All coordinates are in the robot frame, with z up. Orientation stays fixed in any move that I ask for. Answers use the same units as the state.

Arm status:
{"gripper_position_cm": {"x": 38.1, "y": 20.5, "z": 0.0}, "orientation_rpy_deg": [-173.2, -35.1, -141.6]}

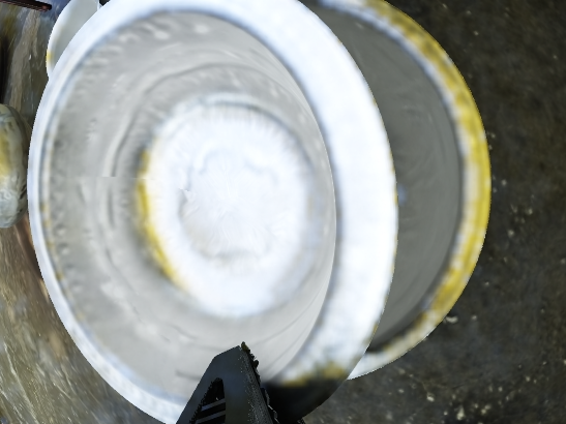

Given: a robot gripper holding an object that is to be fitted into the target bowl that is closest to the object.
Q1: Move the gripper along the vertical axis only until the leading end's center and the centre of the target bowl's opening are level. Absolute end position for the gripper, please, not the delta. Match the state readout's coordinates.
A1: {"x": 38.1, "y": 20.5, "z": -0.8}

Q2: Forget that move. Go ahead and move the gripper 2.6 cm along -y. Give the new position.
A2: {"x": 38.1, "y": 17.9, "z": 0.0}
